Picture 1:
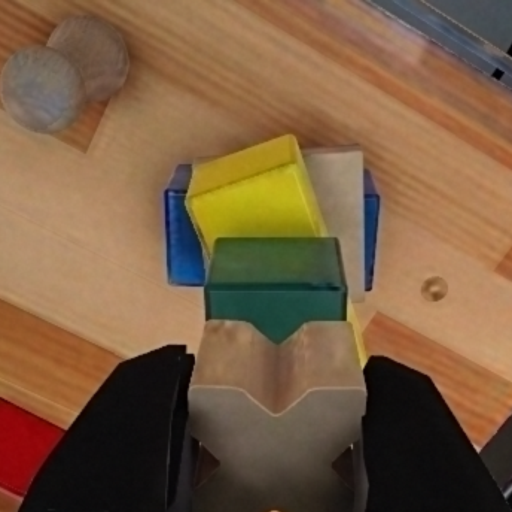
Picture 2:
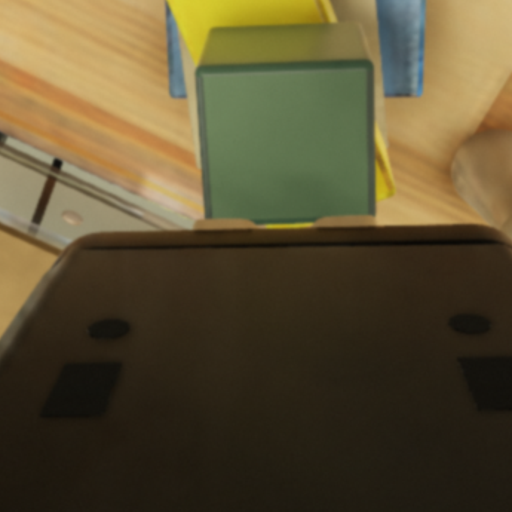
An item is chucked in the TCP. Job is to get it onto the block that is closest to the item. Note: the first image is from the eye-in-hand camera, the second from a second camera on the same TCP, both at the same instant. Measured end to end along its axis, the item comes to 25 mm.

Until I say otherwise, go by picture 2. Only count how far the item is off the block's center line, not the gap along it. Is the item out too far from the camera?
Yes
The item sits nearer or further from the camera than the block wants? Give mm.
Further, 9.7 mm.
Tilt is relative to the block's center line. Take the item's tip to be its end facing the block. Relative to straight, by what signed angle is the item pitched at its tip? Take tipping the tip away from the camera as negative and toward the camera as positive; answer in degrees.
+4°
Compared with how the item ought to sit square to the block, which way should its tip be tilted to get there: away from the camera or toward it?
Away from the camera
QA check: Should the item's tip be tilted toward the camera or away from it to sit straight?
The tip should be tilted 4° away from the camera.
